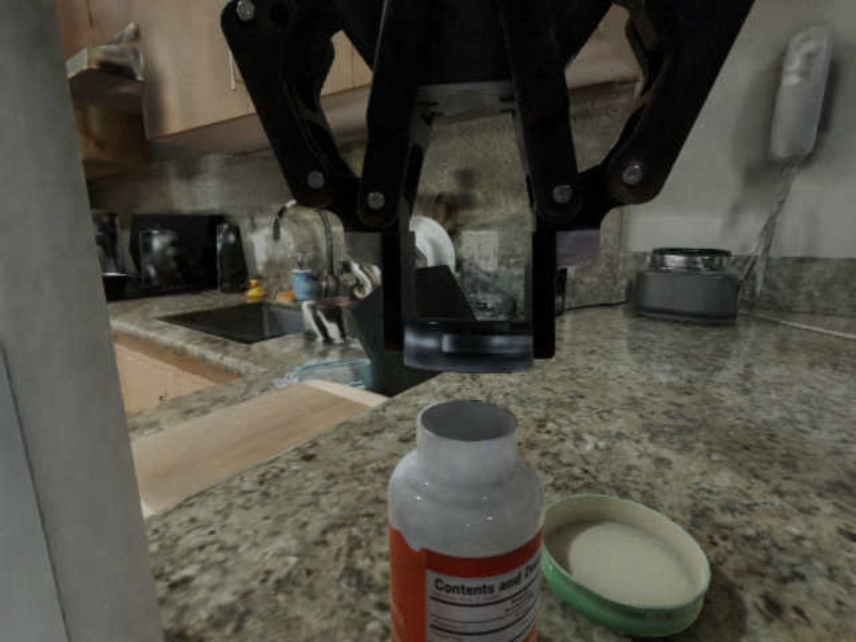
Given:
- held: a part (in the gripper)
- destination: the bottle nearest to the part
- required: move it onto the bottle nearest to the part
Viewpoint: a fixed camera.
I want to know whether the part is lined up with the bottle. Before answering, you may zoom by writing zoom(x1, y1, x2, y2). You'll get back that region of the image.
zoom(380, 300, 580, 500)
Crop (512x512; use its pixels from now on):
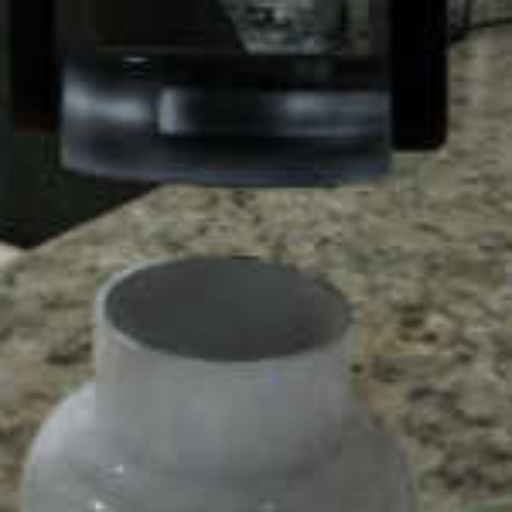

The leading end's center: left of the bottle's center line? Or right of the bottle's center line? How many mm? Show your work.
Leading end at (225,167), bottle at (222,304)
Gap along the axis ≈ 16.4 mm
Pushed straight on, it lands at (222,291)
Its miss has a component of 0.4 px right
Scale that way ≈ 8.07 px/mm
Offset = 0.4 / 8.07 = 0.0 mm
So: 0.0 mm

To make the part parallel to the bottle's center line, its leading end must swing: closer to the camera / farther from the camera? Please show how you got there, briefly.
Leading end at (225,167)
10 mm back along its center line: (227,86)
If it were straight, that would be at (226,88)
The difference has a component of 4.2 px farther from the camera
At about 2.0 px/mm, that's 4.2 / 2.0 = 2.1 mm
Its rear end leans asin(2.1 / 10) = 12° that way, so its leading end points closer to the camera
So: farther

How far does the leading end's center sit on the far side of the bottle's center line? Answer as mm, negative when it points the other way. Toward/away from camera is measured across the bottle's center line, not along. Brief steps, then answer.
Leading end at (225,167), bottle at (222,304)
Gap along the axis ≈ 16.4 mm
Pushed straight on, it lands at (222,291)
Its miss has a component of 12.5 px farther from the camera
Scale that way ≈ 3.45 px/mm
Offset = 12.5 / 3.45 = 3.6 mm
So: 3.6
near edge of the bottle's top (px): (220,367)
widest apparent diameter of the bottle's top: 261 px
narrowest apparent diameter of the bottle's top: 113 px
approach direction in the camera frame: [0.00, 0.98, 0.22]
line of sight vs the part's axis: 84°
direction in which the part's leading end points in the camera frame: [-0.02, 1.00, 0.01]
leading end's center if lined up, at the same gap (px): (224,177)
